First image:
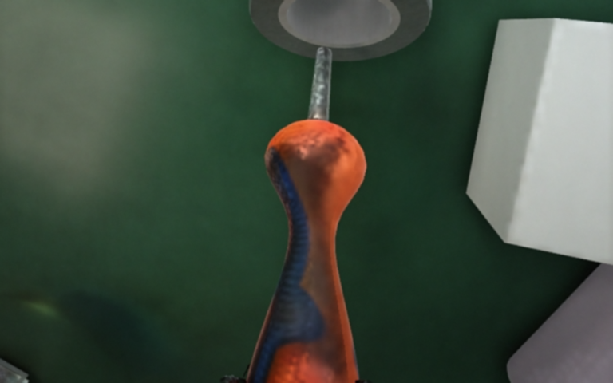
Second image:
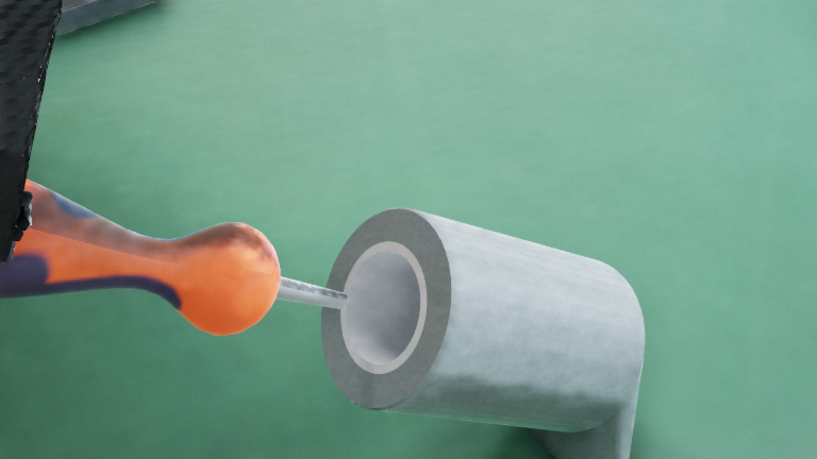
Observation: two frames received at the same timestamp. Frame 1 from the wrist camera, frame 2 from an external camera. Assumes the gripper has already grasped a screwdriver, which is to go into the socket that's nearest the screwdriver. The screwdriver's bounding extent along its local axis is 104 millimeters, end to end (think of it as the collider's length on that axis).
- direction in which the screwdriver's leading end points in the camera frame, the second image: [0.76, 0.19, 0.63]
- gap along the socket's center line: 6 mm
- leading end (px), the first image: x=324, y=49
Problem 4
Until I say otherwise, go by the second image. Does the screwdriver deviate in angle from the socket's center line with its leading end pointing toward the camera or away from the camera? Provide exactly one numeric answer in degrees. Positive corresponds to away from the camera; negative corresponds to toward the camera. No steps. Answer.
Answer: -1
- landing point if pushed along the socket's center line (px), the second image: x=371, y=306
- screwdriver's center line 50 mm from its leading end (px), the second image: x=84, y=254
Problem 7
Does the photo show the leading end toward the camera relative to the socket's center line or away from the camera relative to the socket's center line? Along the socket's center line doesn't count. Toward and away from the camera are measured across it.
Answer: away
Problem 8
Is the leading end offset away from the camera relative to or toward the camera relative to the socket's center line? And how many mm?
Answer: away, 3 mm
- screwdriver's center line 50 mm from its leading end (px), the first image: x=308, y=292
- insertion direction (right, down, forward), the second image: [0.75, 0.19, 0.64]
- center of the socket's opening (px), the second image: x=381, y=306
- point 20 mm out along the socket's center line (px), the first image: x=334, y=109
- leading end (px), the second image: x=345, y=301
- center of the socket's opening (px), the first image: x=338, y=19
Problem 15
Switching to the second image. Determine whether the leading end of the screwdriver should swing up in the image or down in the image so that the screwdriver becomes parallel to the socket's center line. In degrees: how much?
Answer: down, 1 deg
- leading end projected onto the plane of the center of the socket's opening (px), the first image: x=325, y=23
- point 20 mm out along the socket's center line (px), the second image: x=292, y=289
